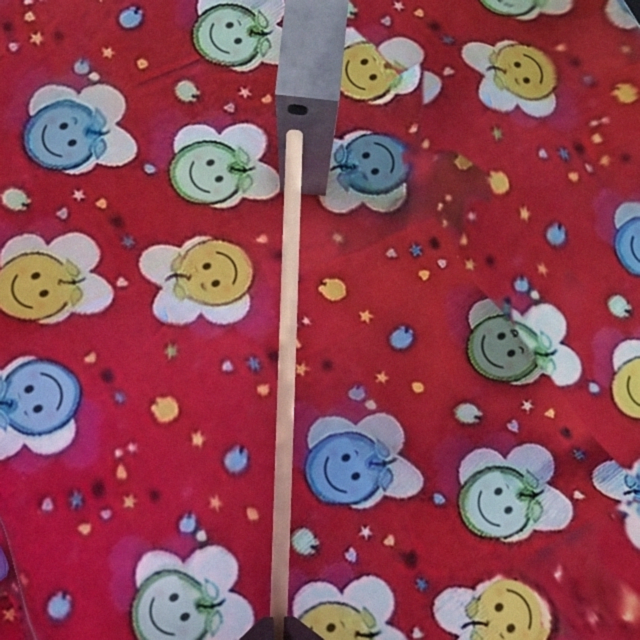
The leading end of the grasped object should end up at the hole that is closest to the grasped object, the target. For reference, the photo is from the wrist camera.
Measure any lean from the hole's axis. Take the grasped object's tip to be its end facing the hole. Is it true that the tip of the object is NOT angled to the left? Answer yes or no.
no
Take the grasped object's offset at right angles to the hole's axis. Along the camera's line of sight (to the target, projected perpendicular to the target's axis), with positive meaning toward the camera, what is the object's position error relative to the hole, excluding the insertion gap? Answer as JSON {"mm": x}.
{"mm": -2.4}
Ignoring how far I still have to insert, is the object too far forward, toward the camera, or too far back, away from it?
It's too far back.
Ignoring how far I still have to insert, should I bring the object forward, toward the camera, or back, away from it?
I should bring it forward.
